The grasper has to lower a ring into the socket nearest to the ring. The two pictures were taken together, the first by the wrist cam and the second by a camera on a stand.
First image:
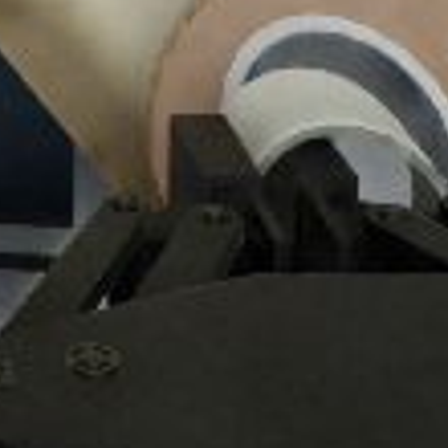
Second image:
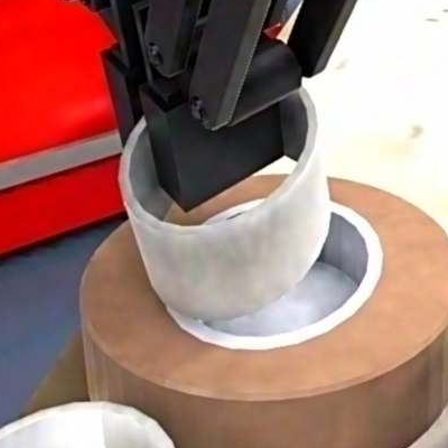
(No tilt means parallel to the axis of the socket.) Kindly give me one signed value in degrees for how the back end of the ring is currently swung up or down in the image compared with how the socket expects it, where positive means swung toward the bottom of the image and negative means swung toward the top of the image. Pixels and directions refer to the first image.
+15°
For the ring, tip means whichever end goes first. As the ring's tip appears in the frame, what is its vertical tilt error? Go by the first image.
Tip tilted up
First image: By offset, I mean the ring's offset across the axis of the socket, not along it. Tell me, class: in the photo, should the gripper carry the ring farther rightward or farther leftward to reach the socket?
It should carry it farther rightward.
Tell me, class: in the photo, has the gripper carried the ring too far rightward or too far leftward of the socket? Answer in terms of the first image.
It has carried it too far leftward.
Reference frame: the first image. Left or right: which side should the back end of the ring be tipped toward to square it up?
Left
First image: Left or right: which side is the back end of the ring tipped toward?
Right
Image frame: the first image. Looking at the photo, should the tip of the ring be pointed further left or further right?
It should be pointed further right.
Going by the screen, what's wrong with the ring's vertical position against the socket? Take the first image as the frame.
It's low
